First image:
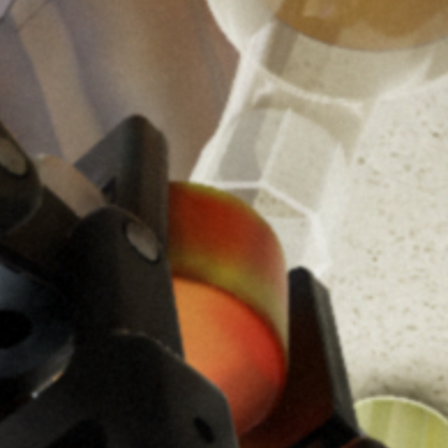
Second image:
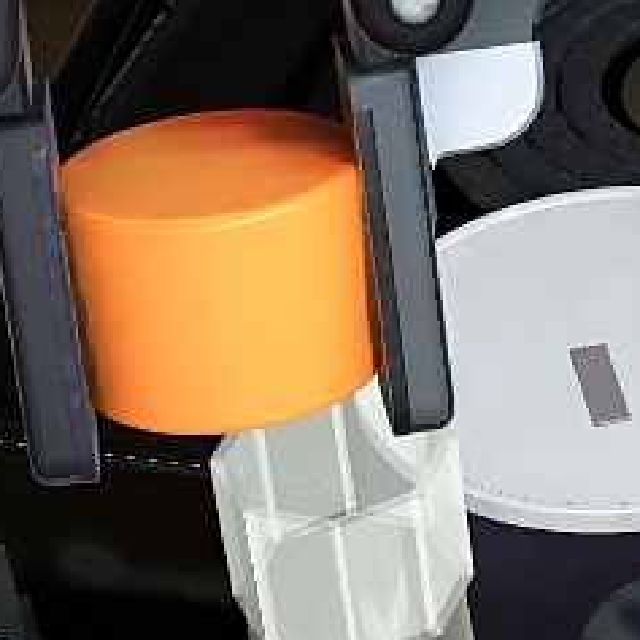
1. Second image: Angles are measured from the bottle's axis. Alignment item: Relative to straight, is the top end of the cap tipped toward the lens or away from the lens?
The top end is tipped 13° away from the lens.
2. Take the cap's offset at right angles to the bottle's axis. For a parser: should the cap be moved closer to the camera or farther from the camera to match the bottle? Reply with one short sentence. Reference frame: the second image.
It should be moved farther from the camera.
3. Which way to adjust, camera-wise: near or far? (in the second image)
Far.
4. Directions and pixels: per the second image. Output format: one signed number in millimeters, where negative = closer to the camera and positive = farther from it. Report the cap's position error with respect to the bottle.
-1.8
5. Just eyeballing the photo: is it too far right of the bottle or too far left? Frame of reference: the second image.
It's too far left.
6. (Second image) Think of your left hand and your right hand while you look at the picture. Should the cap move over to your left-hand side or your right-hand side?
It should move over to the right-hand side.
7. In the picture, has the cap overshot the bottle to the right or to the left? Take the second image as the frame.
It has overshot to the left.
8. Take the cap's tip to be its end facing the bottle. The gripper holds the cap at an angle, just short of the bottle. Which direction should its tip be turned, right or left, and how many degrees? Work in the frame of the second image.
Right, 2 degrees
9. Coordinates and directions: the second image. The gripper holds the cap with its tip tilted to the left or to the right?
The tip is tilted to the left.
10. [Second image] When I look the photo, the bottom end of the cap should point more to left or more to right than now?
right
